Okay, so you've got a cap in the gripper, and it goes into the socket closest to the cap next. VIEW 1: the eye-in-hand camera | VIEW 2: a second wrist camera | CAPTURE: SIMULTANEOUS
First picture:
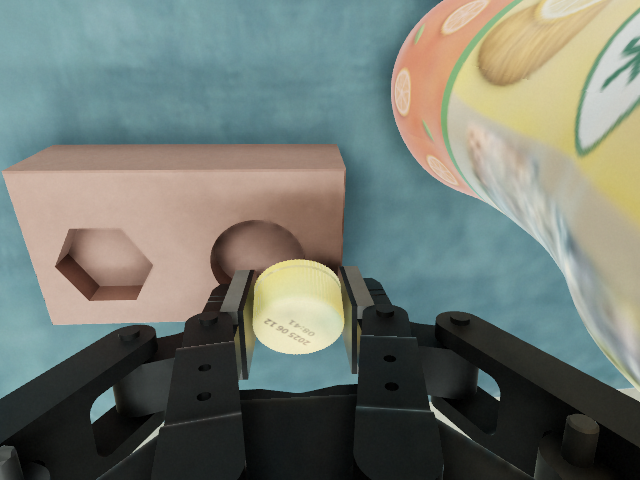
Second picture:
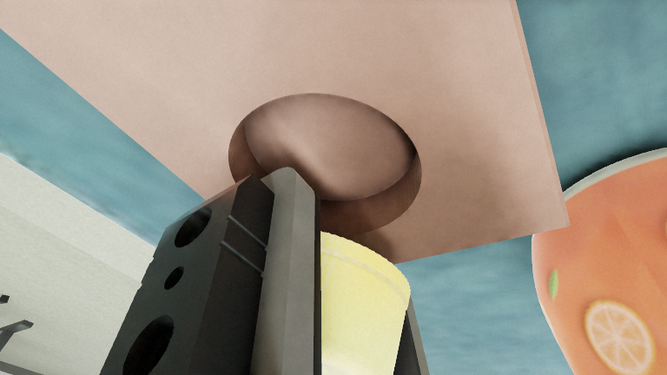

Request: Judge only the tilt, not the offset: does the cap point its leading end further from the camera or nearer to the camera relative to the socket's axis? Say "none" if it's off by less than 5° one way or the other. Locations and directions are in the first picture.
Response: nearer

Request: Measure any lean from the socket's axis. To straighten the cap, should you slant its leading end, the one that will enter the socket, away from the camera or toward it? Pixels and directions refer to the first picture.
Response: away

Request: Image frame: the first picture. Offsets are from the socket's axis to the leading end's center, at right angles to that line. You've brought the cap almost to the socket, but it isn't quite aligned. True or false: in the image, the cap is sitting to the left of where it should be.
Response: False

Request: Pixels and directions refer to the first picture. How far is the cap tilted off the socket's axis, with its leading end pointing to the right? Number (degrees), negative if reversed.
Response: -1.4

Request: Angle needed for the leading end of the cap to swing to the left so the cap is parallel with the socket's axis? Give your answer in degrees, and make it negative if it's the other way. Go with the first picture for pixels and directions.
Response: -1.4

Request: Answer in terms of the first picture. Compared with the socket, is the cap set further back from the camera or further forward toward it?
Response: Further back

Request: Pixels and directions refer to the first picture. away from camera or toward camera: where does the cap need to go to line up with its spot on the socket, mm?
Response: toward camera, 5.0 mm

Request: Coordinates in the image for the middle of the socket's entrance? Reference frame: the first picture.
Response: [258, 263]

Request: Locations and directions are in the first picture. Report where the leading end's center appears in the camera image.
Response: [297, 291]

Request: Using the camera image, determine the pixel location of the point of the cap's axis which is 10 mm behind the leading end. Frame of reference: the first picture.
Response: [298, 312]

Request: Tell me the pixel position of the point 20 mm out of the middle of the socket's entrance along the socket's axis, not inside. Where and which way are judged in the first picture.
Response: [253, 293]

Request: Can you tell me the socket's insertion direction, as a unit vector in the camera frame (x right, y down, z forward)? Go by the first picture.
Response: [-0.06, -0.45, 0.89]

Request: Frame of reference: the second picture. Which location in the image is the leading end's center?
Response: [330, 271]

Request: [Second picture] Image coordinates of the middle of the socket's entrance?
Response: [323, 178]

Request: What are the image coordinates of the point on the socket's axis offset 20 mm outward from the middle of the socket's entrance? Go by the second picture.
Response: [304, 277]

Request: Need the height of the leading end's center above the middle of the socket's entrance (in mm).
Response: 9.7 mm

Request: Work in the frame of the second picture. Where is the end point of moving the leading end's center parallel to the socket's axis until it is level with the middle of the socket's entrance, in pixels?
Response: [335, 231]

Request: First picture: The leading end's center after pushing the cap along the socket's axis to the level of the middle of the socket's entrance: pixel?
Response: [297, 276]

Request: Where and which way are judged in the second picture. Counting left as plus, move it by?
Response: 4.0 mm

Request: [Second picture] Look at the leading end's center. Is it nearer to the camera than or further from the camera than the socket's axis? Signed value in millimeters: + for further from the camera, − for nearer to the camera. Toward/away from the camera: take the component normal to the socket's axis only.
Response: 15.2
